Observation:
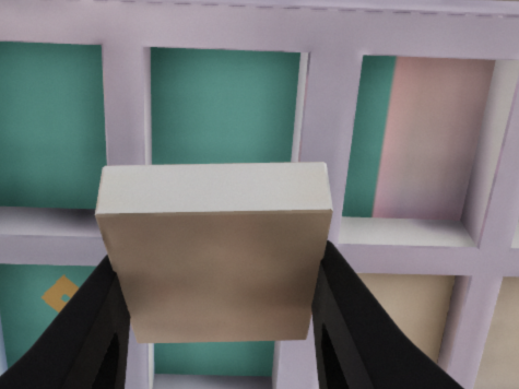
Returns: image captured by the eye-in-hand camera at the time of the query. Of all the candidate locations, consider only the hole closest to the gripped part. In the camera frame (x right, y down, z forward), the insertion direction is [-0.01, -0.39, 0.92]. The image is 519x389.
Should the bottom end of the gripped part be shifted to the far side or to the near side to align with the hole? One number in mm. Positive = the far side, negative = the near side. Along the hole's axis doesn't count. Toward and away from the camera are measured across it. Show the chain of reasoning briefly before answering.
Leading end at (218, 241), hole at (222, 152)
Gap along the axis ≈ 40.9 mm
Pushed straight in, it lands at (221, 148)
Its miss has a component of 3.9 px to the near side
Scale that way ≈ 3.41 px/mm
Offset = 3.9 / 3.41 = 1.1 mm
=> 1.1
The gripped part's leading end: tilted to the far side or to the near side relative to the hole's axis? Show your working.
If it were straight, the gripped part would be seen about 36° from end-on
It's seen about 60° from end-on
Its tail end leans 60 - 36 = 24° to the far side, so its leading end points to the near side
=> near side
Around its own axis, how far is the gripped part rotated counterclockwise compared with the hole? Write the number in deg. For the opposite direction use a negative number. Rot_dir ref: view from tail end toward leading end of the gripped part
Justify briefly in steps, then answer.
Across its leading end, its midline runs from (124, 243) to (312, 239)
Matched to the hole, that would run from (123, 240) to (312, 242)
So it's rolled about 3° counterclockwise
=> 3
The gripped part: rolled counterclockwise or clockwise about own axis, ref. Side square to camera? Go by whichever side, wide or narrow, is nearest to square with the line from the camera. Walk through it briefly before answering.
Across its leading end, its midline runs from (124, 243) to (312, 239)
Square to the camera, that would run from (124, 242) to (312, 241)
So it's rolled about 2° counterclockwise
=> counterclockwise
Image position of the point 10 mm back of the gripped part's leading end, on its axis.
(218, 289)
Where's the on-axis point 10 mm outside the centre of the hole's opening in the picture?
(221, 170)
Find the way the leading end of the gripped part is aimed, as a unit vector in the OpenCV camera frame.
[-0.02, -0.74, 0.67]
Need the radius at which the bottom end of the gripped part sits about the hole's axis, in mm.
1.2 mm
